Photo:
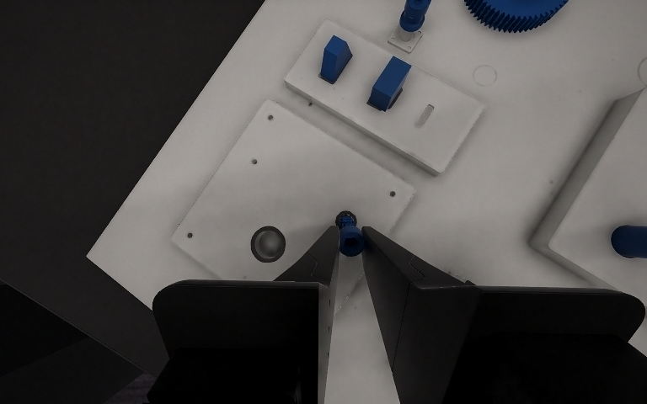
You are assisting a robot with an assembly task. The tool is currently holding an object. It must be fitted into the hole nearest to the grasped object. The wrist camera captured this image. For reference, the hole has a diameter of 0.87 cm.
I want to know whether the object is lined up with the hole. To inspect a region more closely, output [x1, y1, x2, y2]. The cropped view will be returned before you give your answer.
[300, 170, 400, 270]
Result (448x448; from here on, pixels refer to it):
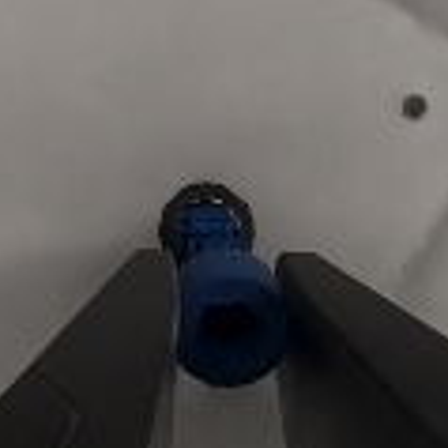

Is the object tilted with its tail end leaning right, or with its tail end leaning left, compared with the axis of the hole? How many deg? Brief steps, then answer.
Leading end at (207, 233)
20 mm back along its center line: (222, 298)
If it were straight, that would be at (211, 232)
The difference has a component of 10.1 px right
At about 9.1 px/mm, that's 10.1 / 9.1 = 1.1 mm
Its tail end leans asin(1.1 / 20) = 3° that way, so its leading end points left
Final answer: 3° right

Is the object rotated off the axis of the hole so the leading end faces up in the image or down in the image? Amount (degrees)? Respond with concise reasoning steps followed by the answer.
Leading end at (207, 233)
20 mm back along its center line: (222, 298)
If it were straight, that would be at (211, 232)
The difference has a component of 65.5 px down in the image
At about 9.11 px/mm, that's 65.5 / 9.11 = 7.2 mm
Its tail end leans asin(7.2 / 20) = 21° that way, so its leading end points up in the image
Final answer: 21° up

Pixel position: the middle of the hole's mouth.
(206, 230)

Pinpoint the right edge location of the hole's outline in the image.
(240, 230)

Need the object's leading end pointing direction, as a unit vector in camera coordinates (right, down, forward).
[0.02, -0.27, 0.96]

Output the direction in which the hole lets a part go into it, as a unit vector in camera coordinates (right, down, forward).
[0.08, 0.09, 0.99]

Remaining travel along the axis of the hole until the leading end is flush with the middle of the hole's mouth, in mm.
Unclear from nearly end-on: about 0 to 6 mm. A look from the side would help.

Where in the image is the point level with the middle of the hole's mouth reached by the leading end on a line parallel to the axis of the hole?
(207, 233)
